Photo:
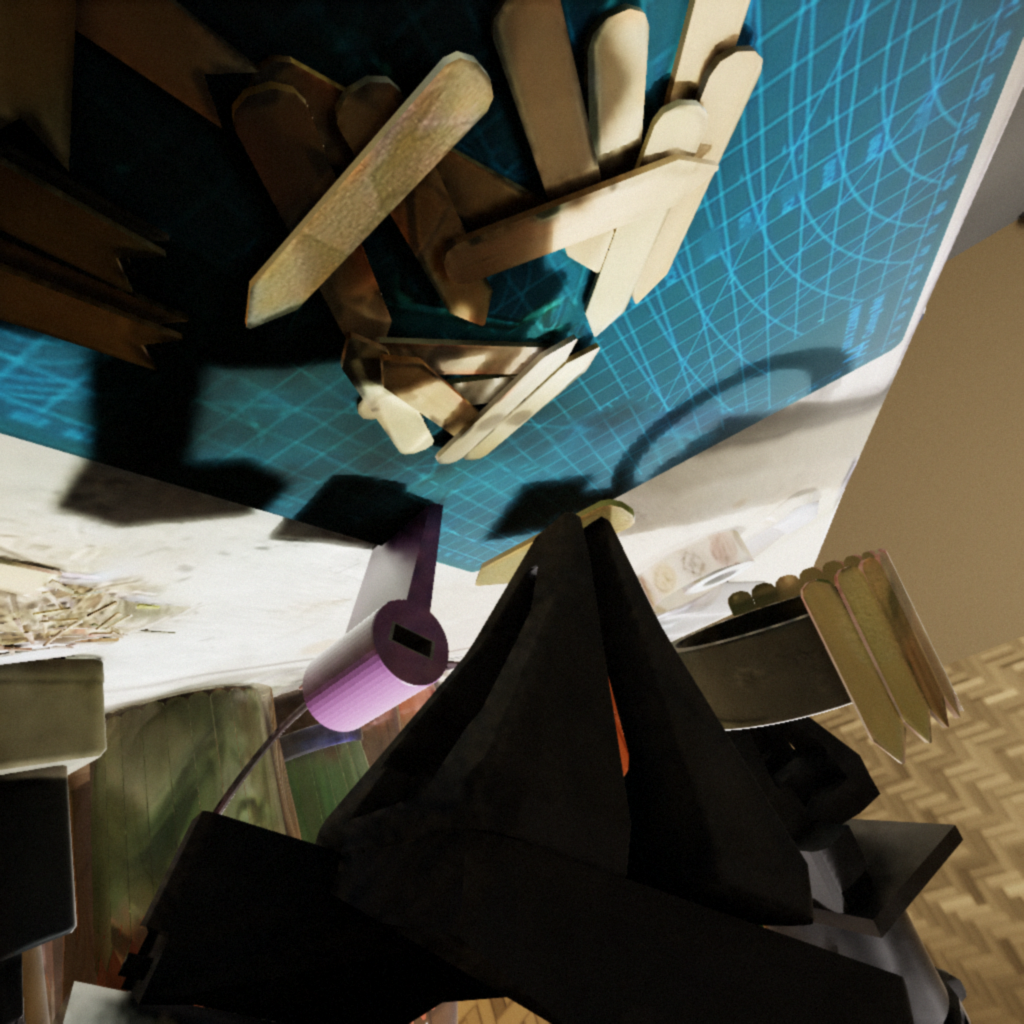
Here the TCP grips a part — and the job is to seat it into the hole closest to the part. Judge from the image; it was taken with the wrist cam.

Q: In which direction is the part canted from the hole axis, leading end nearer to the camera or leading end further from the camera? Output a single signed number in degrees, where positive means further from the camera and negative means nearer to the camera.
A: 11
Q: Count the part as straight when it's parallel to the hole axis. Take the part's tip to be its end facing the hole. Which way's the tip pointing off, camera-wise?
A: Away from the camera.
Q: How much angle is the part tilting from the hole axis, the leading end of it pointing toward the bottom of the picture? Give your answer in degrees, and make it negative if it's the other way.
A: -6
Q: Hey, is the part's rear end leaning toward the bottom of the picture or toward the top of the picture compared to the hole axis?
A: Down
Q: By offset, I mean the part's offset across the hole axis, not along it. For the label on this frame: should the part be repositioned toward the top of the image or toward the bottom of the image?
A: Bottom
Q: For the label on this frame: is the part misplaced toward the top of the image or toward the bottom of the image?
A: Top
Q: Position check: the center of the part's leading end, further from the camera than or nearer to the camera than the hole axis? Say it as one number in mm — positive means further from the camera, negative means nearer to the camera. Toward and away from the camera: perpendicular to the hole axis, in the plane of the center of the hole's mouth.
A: 3.8
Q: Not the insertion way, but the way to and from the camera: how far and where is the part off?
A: 3.8 mm too far from the camera
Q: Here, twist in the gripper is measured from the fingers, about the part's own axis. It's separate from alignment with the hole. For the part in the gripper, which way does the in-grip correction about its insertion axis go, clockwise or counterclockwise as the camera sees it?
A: clockwise
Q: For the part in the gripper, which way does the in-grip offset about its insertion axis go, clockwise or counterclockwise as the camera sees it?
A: counterclockwise
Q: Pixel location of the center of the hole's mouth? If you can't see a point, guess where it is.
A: x=412, y=640
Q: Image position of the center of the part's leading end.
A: x=476, y=583
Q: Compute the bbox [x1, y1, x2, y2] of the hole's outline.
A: [392, 623, 432, 657]
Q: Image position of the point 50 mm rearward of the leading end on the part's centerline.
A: x=604, y=519
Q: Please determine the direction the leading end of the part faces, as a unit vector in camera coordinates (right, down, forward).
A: [-0.63, 0.37, 0.68]
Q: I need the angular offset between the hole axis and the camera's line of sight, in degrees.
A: 43°
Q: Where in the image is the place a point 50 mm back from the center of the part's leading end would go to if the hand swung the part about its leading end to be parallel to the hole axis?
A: x=608, y=490
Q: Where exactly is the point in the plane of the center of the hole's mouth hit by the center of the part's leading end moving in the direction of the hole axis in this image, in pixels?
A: x=414, y=626
